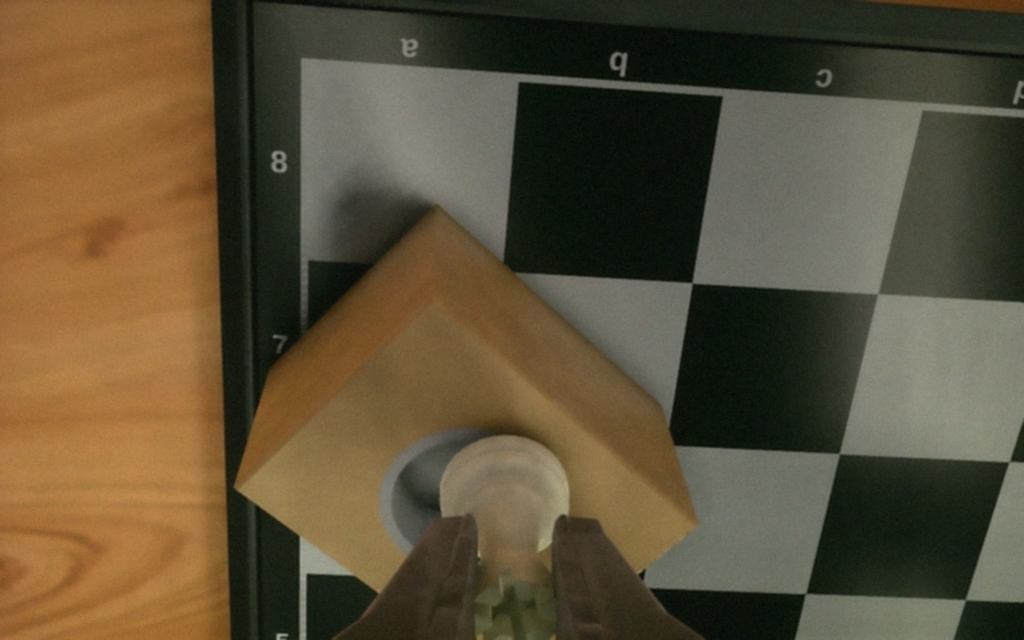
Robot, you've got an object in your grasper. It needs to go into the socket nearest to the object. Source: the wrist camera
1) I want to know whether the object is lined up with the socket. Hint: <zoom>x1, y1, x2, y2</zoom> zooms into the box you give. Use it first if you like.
<zoom>260, 260, 640, 640</zoom>
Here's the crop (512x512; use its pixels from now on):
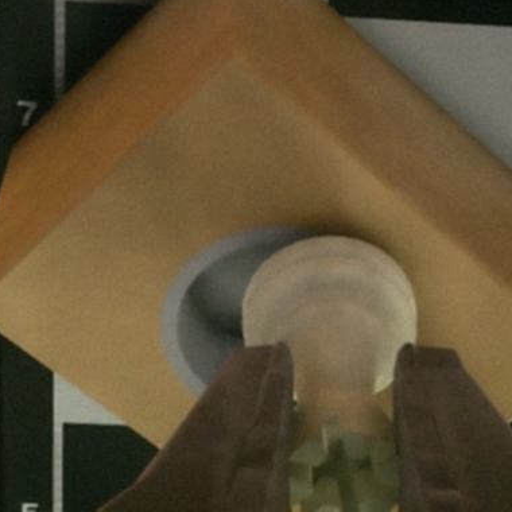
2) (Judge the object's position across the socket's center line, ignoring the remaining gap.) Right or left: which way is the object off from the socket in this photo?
It's off to the right.
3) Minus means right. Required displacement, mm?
5.5 mm
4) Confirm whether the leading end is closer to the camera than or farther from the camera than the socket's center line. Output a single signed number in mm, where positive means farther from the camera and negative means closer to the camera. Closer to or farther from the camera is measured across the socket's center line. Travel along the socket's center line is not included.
-3.9
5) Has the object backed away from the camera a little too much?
No
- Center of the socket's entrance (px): [277, 327]
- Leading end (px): [328, 308]
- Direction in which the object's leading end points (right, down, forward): [-0.05, -0.43, 0.90]
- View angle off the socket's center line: 35°
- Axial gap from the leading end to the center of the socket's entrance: 2.5 mm
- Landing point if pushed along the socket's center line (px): [327, 294]
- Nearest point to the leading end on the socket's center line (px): [277, 341]
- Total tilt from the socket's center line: 0°
